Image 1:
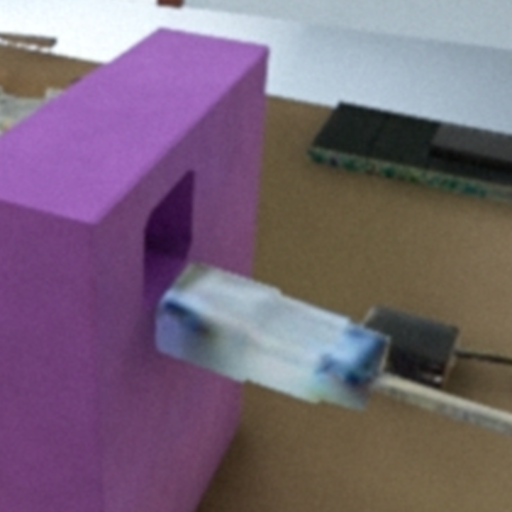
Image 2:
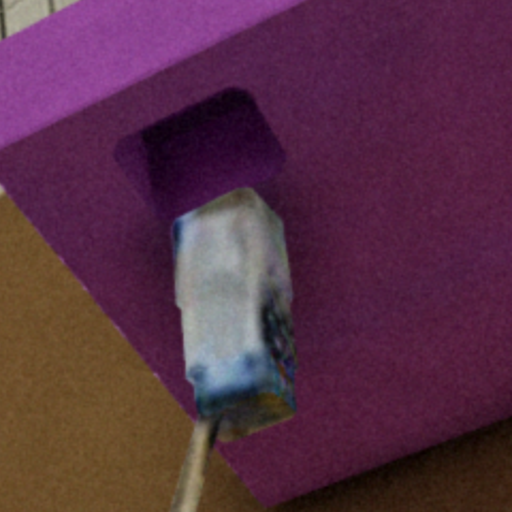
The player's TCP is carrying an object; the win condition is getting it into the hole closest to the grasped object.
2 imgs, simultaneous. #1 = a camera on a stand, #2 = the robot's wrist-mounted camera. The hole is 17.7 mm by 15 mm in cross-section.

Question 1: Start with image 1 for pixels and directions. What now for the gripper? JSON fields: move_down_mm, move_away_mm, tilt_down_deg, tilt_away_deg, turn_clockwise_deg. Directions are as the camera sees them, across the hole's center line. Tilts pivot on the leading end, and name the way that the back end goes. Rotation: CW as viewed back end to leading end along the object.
{"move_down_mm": -8.6, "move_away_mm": -4.3, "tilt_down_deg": -4, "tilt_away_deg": 2, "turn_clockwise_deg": 8}
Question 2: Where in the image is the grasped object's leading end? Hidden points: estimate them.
[173, 304]
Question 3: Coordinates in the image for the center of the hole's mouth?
[169, 238]
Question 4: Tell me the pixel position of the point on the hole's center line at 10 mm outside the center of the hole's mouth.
[240, 254]
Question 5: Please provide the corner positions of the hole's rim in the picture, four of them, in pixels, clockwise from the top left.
[195, 161], [191, 253], [142, 318], [143, 218]
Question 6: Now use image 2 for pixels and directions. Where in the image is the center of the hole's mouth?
[200, 156]
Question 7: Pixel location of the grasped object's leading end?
[225, 219]
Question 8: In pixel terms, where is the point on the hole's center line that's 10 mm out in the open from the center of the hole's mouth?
[212, 213]
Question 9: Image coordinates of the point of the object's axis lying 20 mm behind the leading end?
[243, 346]
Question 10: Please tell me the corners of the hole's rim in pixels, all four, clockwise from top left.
[104, 146], [242, 80], [293, 167], [162, 226]
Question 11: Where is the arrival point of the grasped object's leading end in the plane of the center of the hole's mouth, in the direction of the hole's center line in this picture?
[224, 212]
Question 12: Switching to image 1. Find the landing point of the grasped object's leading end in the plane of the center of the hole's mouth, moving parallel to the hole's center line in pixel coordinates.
[164, 301]
